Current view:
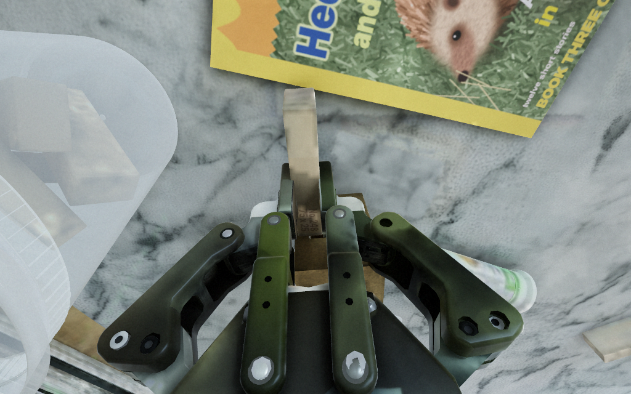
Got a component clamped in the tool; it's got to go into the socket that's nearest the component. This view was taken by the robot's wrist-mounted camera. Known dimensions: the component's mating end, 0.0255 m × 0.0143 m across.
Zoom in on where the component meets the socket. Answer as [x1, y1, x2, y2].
[180, 0, 440, 260]
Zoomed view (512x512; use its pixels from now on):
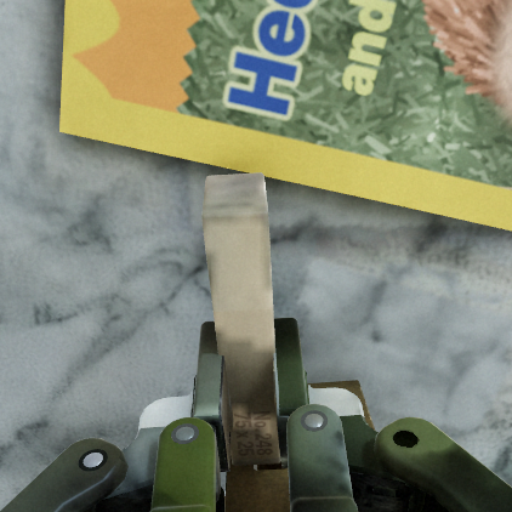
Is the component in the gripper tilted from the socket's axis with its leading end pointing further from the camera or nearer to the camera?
Further
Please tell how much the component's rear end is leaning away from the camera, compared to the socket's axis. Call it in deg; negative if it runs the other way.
-8
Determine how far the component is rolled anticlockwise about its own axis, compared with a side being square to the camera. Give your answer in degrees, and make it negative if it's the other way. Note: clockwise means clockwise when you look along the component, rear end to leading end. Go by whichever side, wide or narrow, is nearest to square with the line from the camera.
-2
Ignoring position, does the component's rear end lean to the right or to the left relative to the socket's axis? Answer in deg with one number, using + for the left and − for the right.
0
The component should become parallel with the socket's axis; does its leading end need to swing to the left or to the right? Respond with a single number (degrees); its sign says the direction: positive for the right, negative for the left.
0
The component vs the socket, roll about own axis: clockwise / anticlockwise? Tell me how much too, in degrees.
0°
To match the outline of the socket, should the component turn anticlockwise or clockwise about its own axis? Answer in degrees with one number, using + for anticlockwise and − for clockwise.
0
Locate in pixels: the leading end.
(255,436)
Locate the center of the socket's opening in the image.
(278,442)
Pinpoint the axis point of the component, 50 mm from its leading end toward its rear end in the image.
(242,291)
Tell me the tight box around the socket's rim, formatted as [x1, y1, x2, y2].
[252, 416, 308, 471]
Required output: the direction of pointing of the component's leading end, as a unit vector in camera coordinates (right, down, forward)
[0.05, 0.78, 0.62]
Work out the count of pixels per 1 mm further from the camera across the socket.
1.9
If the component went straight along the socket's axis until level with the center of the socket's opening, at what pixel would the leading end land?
(256,443)
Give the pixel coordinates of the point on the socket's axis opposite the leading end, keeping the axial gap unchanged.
(278,435)
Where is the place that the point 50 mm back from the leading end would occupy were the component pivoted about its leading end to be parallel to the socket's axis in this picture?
(240,279)
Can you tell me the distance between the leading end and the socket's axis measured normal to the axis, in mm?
6.9 mm
